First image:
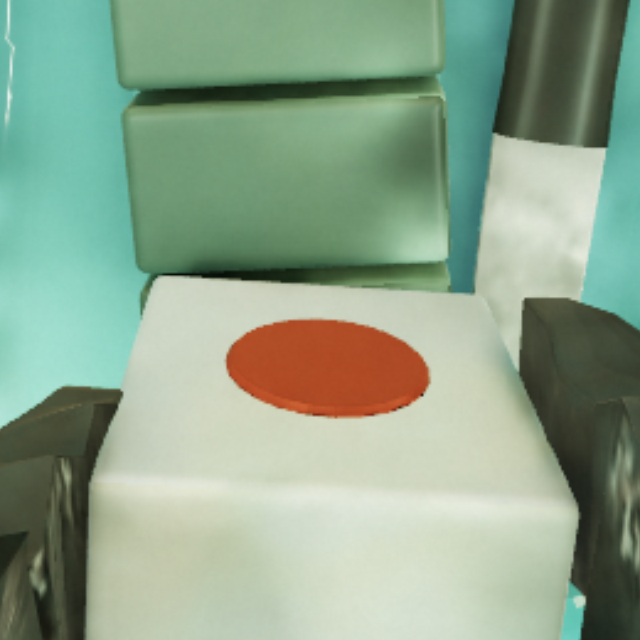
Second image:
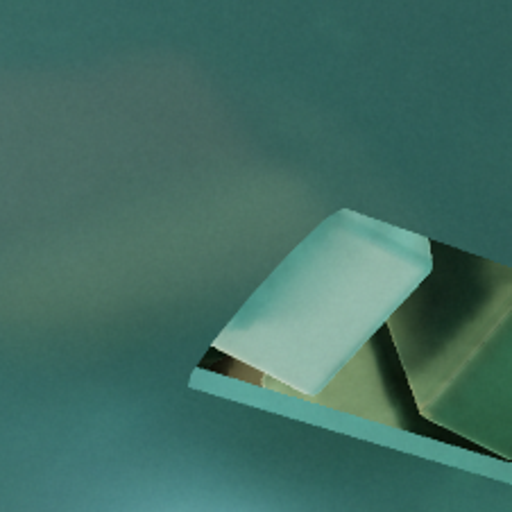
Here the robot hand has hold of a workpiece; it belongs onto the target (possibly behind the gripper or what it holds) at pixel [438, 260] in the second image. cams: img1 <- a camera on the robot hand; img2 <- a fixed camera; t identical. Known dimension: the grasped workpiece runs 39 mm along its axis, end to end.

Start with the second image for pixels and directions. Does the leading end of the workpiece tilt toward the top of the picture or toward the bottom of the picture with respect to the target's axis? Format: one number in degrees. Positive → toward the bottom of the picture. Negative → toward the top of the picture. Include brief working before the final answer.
Leading end at (365, 245)
10 mm back along its center line: (285, 203)
If it were straight, that would be at (286, 205)
The difference has a component of 1.6 px toward the top of the picture
At about 9.28 px/mm, that's 1.6 / 9.28 = 0.2 mm
Its tail end leans asin(0.2 / 10) = 1° that way, so its leading end points toward the bottom of the picture
=> 1

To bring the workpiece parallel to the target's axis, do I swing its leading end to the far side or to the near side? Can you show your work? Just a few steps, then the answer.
If it were straight, the workpiece would be seen about 67° from end-on
It's seen about 70° from end-on
Its tail end leans 70 - 67 = 3° to the far side, so its leading end points to the near side
=> Far side

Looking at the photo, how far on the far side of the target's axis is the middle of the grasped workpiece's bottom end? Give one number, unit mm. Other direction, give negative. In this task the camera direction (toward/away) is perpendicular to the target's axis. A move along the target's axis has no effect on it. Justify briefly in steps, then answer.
The second image: leading end at (365, 245), target at (438, 260)
The first image: leading end at (313, 369), target at (298, 366)
Let g be the gap along the axis, d the offset away from the second image's camera, and s the offset downward in the second image
s ≈ 2.0 mm
In the second image it looks 7.4 mm out along the axis: 0.9 g + 0.43 d = 7.4
In the first image it looks 1.7 mm across the axis (right is positive): 0.89 d - 0.46 s = 1.7
Solving: g = 6.8 mm, d = 2.9 mm
=> 2.9

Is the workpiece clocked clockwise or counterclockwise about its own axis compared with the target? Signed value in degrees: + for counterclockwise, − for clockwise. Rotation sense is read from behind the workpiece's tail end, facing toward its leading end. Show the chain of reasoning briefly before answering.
Across its leading end, its midline runs from (310, 307) to (423, 177)
Matched to the target, that would run from (311, 313) to (422, 171)
So it's rolled about 7° clockwise
=> -7
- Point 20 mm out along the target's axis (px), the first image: (289, 461)
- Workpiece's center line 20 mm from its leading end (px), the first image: (319, 472)
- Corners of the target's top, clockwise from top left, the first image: (134, 291), (453, 278), (457, 438), (151, 449)
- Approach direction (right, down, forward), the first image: [0.04, -0.24, 0.97]
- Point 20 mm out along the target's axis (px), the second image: (278, 180)
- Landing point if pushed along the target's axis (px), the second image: (417, 271)
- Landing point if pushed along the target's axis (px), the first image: (315, 342)

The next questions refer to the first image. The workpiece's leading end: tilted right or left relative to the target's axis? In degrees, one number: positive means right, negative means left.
-3
